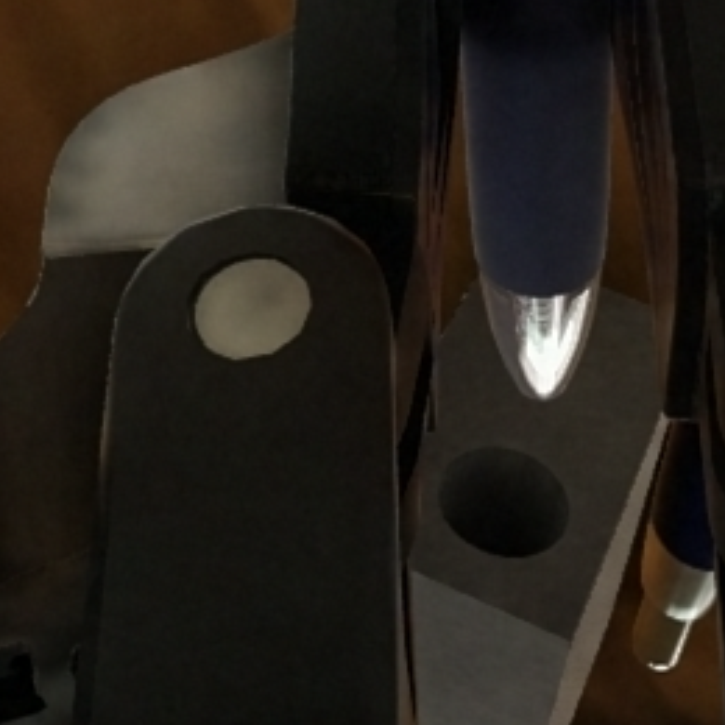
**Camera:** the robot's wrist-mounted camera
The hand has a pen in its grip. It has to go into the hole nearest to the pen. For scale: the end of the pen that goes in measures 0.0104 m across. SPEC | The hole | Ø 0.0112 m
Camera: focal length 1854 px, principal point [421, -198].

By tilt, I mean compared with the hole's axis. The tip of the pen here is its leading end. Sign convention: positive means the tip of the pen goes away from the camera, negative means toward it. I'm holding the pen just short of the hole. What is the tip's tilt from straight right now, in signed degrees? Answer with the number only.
12
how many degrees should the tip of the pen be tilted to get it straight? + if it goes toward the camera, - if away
+12°
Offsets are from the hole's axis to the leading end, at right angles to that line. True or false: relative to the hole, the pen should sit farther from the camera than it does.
False
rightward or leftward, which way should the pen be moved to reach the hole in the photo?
leftward
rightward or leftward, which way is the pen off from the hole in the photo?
rightward
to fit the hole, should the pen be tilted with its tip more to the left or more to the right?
left
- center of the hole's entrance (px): [503, 500]
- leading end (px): [541, 380]
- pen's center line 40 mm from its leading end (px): [536, 40]
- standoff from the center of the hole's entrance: 11.3 mm
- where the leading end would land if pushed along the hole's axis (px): [518, 474]
